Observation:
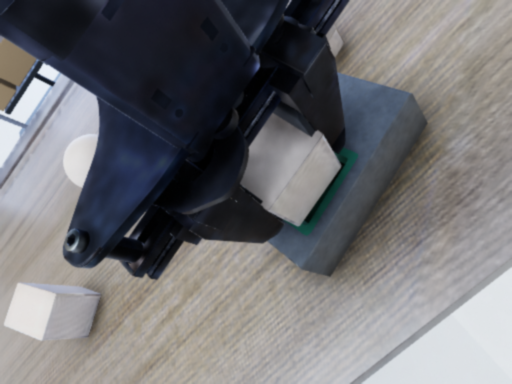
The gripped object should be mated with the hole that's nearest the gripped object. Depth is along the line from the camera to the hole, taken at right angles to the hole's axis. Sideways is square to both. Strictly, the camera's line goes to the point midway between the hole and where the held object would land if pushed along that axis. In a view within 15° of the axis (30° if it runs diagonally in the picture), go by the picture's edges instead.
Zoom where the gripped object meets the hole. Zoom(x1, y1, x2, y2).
zoom(230, 80, 410, 260)
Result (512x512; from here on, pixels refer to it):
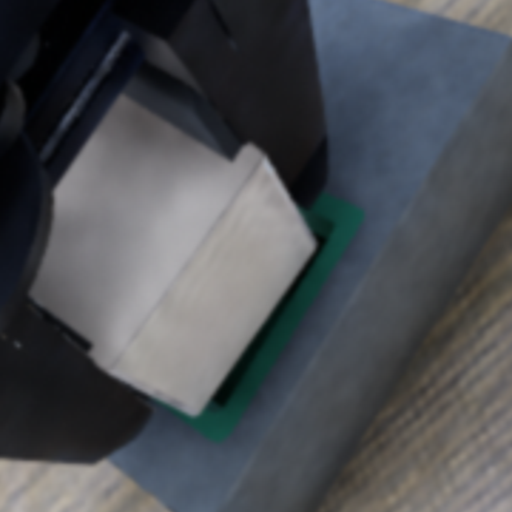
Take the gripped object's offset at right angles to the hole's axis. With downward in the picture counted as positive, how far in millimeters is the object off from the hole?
+2.4 mm
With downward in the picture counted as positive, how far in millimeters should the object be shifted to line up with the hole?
-2.4 mm
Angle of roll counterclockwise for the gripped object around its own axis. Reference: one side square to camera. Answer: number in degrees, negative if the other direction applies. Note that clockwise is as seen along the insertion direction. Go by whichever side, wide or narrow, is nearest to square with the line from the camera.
+11
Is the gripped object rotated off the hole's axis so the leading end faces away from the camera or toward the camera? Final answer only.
away
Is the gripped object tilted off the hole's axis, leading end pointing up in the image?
no
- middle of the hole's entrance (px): [200, 277]
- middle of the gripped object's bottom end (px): [176, 281]
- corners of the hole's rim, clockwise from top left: [184, 152], [337, 224], [217, 417], [81, 323]
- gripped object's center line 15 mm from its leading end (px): [141, 245]
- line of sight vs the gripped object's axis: 26 degrees
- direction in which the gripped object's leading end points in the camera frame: [0.40, 0.28, 0.87]
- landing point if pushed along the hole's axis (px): [197, 294]
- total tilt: 13 degrees
